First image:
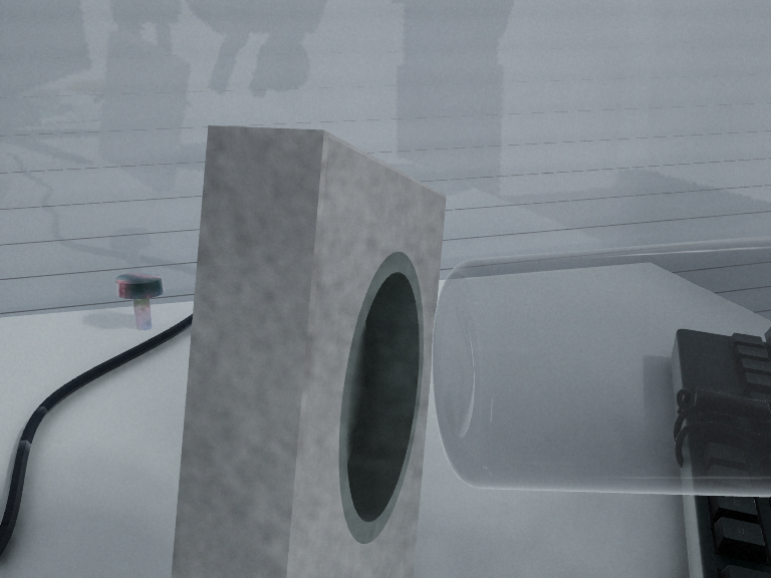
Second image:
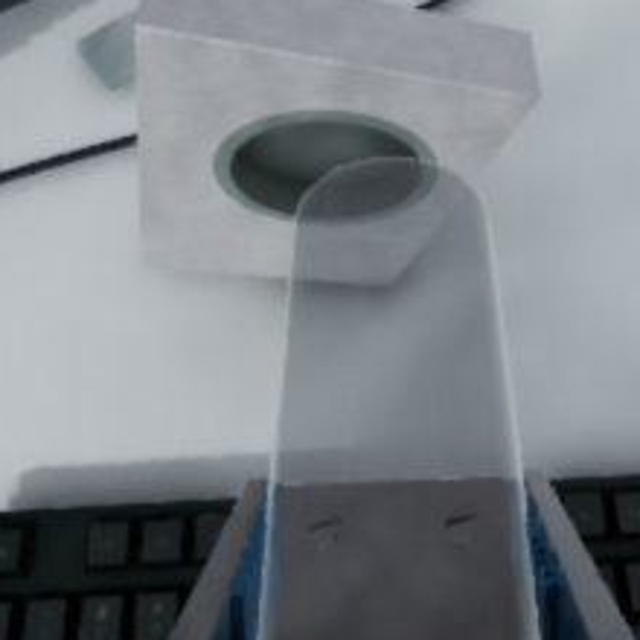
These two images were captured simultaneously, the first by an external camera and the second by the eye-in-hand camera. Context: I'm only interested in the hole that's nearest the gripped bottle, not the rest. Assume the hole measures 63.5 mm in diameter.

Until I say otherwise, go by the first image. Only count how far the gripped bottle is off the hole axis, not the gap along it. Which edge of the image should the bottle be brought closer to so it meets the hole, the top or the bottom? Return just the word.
bottom
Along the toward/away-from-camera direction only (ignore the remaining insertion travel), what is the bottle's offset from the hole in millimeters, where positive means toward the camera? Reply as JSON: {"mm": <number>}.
{"mm": -20}
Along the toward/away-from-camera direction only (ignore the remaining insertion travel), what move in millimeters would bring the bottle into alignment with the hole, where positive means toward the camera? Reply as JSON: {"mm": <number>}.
{"mm": 20}
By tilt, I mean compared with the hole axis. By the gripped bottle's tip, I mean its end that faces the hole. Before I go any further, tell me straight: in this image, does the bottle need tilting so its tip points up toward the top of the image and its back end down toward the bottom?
Yes
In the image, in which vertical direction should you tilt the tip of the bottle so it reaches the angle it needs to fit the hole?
Up
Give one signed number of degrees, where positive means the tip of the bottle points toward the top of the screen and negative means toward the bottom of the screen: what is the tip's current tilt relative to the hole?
-8
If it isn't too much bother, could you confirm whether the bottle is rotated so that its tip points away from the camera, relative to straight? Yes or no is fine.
Yes
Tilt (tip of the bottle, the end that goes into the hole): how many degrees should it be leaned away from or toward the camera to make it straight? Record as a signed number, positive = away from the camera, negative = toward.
-5°
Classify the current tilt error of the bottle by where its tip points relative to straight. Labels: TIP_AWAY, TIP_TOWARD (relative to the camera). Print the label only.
TIP_AWAY
